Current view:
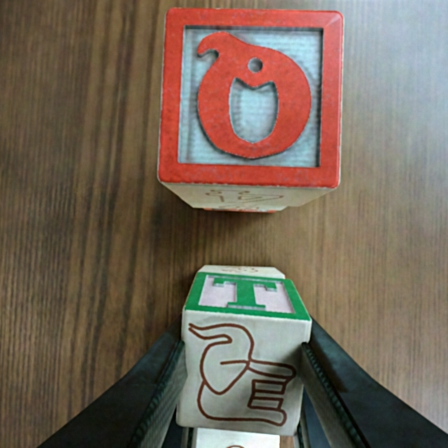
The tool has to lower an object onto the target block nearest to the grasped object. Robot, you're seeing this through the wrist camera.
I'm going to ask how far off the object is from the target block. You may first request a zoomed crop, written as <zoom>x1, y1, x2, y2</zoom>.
<zoom>150, 230, 360, 440</zoom>
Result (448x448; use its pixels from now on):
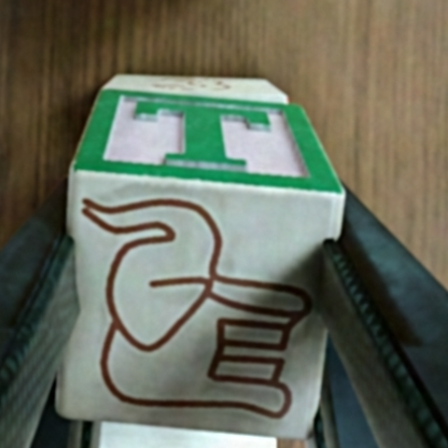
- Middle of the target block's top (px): (190,188)
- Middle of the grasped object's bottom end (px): (192,191)
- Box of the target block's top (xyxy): [90, 89, 290, 289]
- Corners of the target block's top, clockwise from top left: (97,89), (290,96), (285,289), (90,280)
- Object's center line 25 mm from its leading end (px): (194,286)
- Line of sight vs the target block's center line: 13°
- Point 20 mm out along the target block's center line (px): (192,225)
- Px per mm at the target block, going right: 6.4
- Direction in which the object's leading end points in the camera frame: [0.03, -0.16, 0.99]
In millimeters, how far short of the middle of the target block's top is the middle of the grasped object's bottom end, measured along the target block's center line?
Hard to tell when looking along the axis: roughly 1 to 14 mm. A side view would help.
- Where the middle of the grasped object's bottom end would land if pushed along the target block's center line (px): (191,183)
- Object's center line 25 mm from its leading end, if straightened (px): (195,243)
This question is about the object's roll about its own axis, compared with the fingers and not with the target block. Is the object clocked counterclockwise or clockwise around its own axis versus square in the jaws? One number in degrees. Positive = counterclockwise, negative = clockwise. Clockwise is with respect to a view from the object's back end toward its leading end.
-6
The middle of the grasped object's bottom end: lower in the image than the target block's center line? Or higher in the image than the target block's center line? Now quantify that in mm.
Higher, 1 mm
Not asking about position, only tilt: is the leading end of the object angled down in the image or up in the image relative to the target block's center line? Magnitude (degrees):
Up, 11°
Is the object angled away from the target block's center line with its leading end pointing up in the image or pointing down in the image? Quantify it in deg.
Up, 11°
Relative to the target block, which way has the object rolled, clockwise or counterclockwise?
Clockwise
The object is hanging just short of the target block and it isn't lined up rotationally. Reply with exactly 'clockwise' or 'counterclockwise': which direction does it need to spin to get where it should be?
counterclockwise
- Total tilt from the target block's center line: 11°
